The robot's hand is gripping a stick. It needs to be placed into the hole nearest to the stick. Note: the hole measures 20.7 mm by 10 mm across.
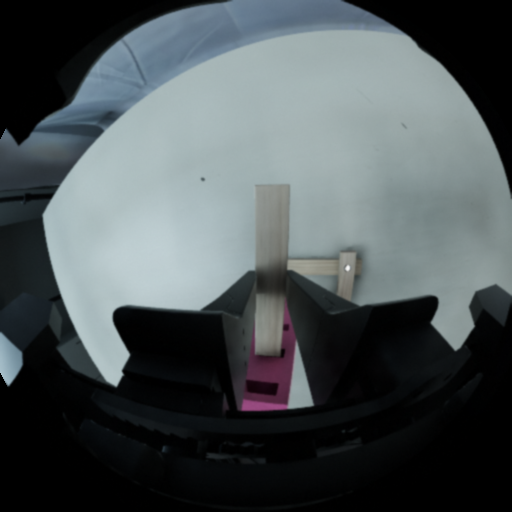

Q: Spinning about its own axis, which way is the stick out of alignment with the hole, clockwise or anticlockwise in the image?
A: It's out anticlockwise.
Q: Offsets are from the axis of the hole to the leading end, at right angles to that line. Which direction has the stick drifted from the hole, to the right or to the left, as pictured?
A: It has drifted to the left.
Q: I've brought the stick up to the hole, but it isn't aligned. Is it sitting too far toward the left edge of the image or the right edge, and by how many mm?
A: The left edge, 1.7 mm
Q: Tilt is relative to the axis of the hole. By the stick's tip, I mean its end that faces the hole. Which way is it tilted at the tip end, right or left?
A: left
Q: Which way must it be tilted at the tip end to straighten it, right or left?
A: right
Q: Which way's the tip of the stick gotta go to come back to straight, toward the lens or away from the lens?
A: Toward
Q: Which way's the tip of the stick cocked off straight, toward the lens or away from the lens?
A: Away
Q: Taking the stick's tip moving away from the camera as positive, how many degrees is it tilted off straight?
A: 4°
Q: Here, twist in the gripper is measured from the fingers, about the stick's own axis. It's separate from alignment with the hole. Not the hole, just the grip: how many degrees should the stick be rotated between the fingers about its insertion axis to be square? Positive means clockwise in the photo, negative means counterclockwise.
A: -7°
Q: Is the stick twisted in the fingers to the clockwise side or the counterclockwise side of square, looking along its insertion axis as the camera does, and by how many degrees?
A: the clockwise side, 7 degrees
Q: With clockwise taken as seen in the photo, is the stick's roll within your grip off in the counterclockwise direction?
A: No
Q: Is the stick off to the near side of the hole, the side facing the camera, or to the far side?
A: near
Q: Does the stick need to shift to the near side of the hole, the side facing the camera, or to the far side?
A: far
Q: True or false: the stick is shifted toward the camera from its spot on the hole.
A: True
